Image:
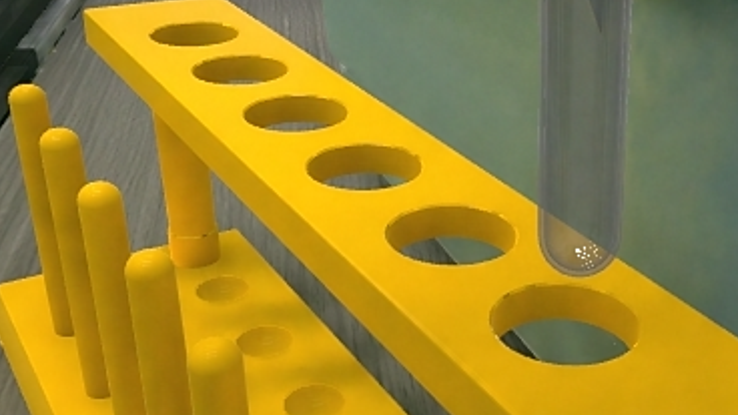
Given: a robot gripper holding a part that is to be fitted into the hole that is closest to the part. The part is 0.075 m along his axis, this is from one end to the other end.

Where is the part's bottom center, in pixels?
(578, 274)
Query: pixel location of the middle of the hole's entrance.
(566, 320)
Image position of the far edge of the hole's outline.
(569, 283)
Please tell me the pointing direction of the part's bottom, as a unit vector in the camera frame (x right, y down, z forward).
[0.00, 0.93, 0.37]
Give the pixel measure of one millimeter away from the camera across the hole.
3.7
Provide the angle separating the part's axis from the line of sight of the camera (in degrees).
66
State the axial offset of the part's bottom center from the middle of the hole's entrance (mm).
9.0
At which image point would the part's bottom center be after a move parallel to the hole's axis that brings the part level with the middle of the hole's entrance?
(574, 327)
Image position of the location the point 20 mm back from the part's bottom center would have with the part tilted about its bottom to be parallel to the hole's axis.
(589, 141)
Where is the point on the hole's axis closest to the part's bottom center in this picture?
(570, 267)
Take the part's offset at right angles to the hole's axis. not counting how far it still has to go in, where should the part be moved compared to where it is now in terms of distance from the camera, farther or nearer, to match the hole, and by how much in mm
farther, 1.7 mm
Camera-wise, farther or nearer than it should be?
Nearer
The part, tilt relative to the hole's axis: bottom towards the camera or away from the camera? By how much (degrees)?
6 degrees towards
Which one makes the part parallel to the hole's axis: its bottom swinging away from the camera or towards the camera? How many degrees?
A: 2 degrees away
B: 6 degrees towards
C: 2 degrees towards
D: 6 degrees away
D
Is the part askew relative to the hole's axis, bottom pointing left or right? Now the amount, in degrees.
3 degrees right
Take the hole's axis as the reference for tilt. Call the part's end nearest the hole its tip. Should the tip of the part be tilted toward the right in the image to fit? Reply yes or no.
no
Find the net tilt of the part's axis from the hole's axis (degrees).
7
